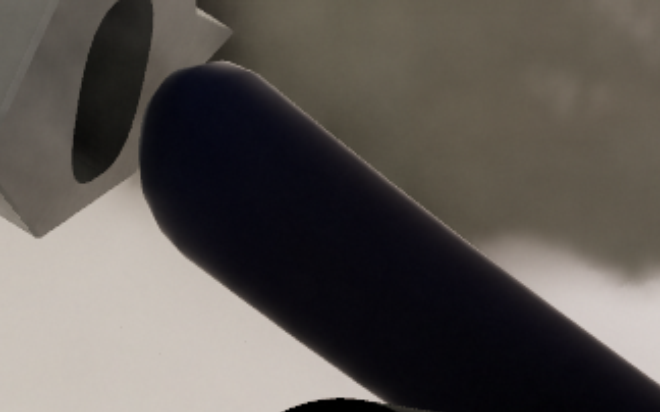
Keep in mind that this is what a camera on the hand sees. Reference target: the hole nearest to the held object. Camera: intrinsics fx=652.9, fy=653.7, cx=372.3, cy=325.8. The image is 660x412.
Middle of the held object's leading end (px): (160, 129)
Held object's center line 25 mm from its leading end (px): (308, 237)
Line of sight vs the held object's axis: 52 deg
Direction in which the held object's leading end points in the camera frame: [-0.77, -0.58, 0.24]
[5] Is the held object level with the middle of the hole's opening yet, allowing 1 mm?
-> No
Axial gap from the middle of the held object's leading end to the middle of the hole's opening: 7 mm
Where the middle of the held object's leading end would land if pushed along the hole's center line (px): (112, 98)
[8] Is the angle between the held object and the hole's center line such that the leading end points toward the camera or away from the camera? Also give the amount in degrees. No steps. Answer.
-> 17 deg away
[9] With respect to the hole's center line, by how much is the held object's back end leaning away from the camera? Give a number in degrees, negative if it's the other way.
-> -17
